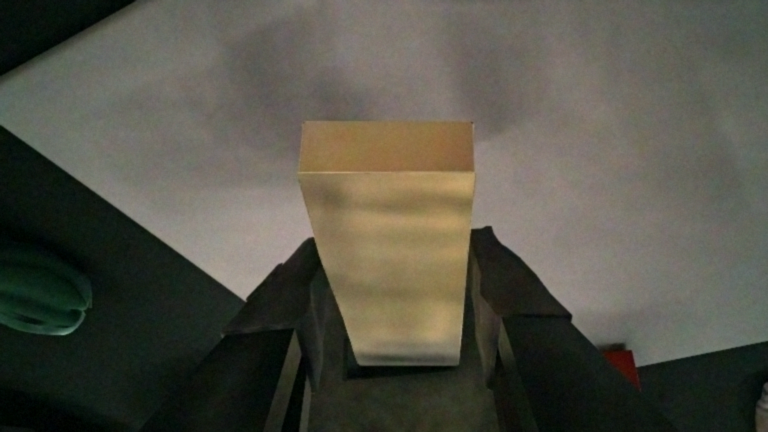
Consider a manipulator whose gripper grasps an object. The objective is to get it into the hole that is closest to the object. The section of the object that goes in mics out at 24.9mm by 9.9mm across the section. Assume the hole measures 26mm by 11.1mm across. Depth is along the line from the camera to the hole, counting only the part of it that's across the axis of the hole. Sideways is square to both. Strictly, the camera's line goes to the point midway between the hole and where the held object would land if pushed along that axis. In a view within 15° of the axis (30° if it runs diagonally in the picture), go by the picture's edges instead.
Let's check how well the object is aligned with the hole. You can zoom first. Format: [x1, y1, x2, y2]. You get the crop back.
[130, 12, 550, 432]
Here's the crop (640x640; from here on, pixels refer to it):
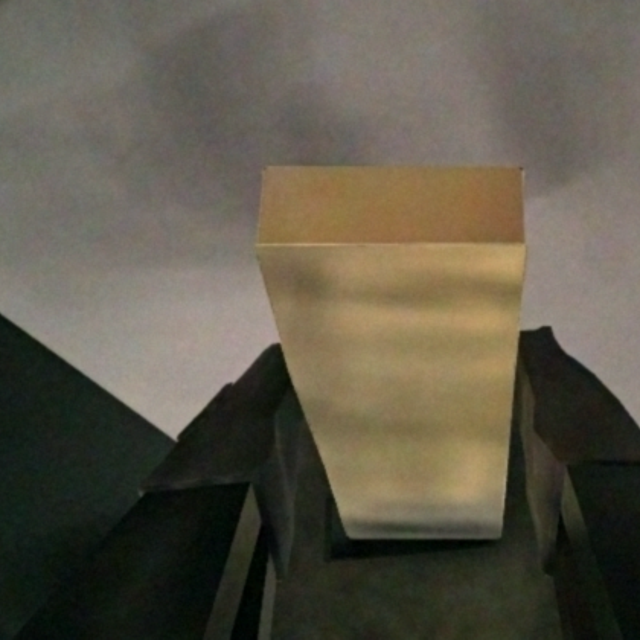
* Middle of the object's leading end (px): (424,510)
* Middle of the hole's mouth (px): (407,520)
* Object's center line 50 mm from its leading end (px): (408,351)
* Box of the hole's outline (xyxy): [330, 481, 488, 559]
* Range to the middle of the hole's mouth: 17.7 cm
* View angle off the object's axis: 22°
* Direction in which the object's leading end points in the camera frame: [0.07, 0.54, 0.84]
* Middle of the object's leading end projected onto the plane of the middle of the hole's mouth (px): (427,518)
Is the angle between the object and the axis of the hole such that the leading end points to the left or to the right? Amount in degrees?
Left, 7°
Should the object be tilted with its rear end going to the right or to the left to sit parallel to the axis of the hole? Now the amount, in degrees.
Left, 7°
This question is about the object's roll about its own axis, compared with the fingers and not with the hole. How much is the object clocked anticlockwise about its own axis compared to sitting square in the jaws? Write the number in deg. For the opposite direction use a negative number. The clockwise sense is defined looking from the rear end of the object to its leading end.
-2
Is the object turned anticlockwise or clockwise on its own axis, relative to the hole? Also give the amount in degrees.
Clockwise, 2°
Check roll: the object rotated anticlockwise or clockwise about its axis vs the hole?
Clockwise
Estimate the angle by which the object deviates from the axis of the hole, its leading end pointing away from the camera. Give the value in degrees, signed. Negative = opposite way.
7
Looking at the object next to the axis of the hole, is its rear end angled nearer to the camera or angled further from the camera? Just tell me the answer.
Nearer
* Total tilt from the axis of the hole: 10°
